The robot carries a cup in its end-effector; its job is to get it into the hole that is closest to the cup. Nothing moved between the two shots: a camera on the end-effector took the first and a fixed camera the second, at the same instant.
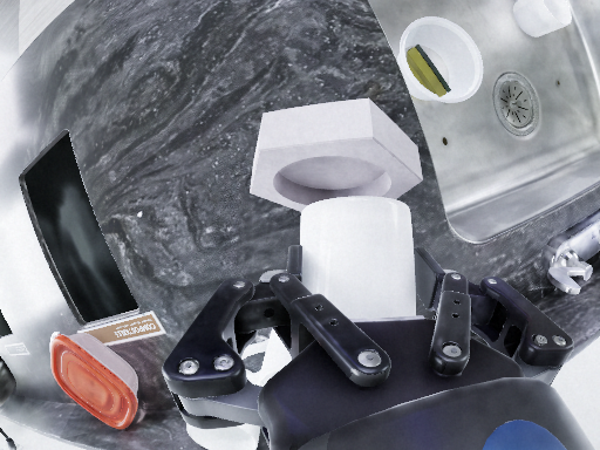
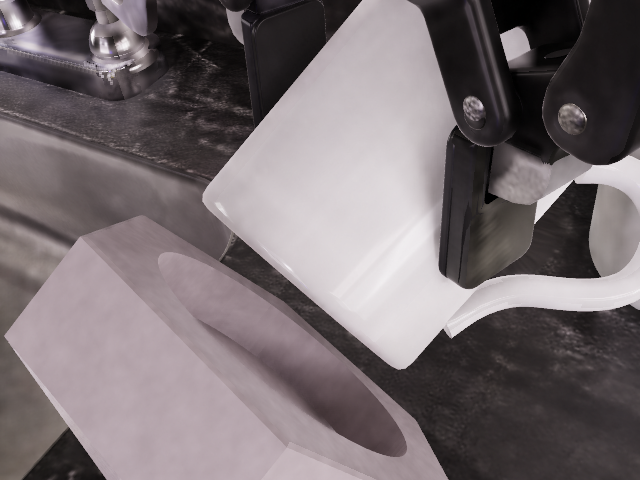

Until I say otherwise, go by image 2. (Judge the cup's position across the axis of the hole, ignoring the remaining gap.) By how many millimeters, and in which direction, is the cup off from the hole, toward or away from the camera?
17.1 mm away from the camera
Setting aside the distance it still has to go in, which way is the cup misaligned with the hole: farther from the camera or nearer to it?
Farther
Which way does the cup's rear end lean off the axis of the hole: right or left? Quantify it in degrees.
Right, 2°
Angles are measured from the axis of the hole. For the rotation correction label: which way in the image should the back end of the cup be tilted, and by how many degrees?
Left, 2°
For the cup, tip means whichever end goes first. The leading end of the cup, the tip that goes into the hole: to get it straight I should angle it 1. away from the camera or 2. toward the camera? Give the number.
1
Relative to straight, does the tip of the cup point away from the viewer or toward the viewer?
toward
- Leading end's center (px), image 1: (355, 210)
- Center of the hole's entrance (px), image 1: (332, 186)
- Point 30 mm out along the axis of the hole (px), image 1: (331, 236)
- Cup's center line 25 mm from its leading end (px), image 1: (356, 251)
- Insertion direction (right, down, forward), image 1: [0.04, -0.95, 0.30]
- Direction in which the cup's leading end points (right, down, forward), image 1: [0.01, -0.98, 0.19]
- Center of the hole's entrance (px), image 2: (285, 347)
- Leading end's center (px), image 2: (299, 286)
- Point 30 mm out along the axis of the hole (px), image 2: (368, 242)
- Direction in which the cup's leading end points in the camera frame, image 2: [-0.65, 0.76, -0.06]
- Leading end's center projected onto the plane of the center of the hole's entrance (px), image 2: (272, 319)
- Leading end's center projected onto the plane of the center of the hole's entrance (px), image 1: (355, 194)
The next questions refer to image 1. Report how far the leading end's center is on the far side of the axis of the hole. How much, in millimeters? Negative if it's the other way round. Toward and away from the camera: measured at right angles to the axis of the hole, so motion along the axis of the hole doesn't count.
11.9
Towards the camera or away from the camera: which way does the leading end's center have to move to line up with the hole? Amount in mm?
Towards, 11.9 mm
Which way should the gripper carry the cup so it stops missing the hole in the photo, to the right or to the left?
It should carry it to the left.
